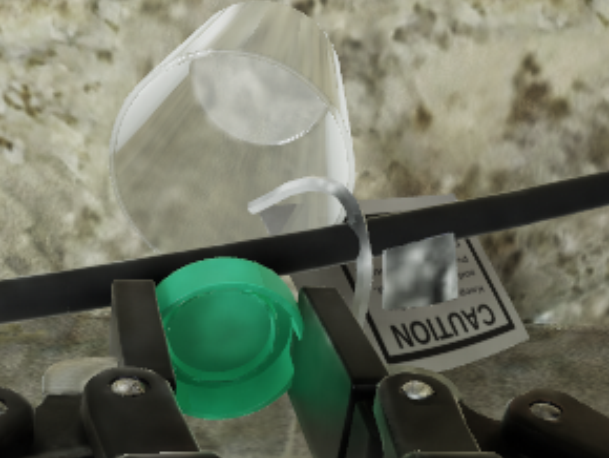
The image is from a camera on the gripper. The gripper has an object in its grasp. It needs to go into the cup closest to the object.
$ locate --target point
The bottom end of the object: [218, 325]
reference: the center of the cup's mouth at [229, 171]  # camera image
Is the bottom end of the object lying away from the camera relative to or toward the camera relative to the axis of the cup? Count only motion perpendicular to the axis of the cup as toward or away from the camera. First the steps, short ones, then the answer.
Leading end at [218, 325], cup at [229, 171]
Gap along the axis ≈ 35.2 mm
Pushed straight in, it lands at [241, 243]
Its miss has a component of 65.3 px away from the camera
Scale that way ≈ 4.26 px/mm
Offset = 65.3 / 4.26 = 15.3 mm
Answer: Away
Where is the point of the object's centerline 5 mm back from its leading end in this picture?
[221, 341]
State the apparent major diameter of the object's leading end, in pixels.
162
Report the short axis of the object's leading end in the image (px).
132
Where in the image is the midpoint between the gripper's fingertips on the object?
[220, 330]
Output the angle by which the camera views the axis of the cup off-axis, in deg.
22
